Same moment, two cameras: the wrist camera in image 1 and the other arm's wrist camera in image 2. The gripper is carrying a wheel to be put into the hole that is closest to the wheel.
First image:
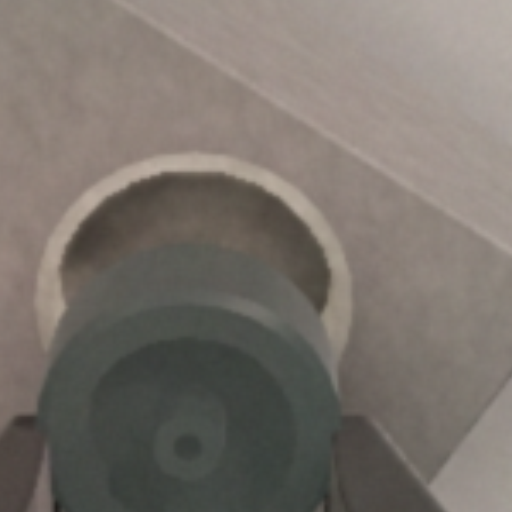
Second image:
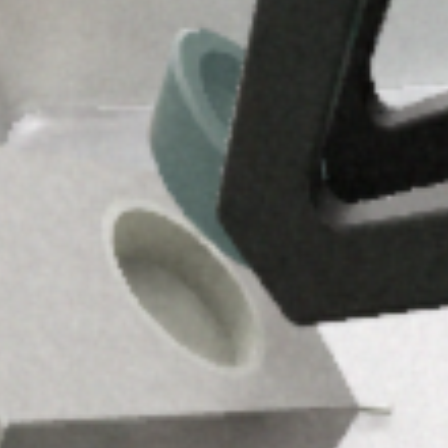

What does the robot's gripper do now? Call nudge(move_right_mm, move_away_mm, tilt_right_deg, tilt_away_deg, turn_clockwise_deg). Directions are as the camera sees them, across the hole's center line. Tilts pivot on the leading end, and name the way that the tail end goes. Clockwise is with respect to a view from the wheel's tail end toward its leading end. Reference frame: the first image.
nudge(0.0, 0.0, 0, 2, 0)
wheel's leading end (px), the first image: (190, 378)
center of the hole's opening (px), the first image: (193, 305)
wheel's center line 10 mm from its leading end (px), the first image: (188, 433)
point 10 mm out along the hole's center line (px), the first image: (191, 356)
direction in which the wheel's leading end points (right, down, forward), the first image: [0.02, -0.42, 0.91]
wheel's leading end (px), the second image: (225, 199)
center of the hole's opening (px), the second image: (188, 289)
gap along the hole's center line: 14.2 mm
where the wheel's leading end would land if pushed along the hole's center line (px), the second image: (188, 289)
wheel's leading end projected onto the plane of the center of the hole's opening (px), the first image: (193, 305)

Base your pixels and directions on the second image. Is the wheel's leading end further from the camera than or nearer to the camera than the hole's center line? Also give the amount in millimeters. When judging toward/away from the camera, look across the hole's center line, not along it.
0.0 mm
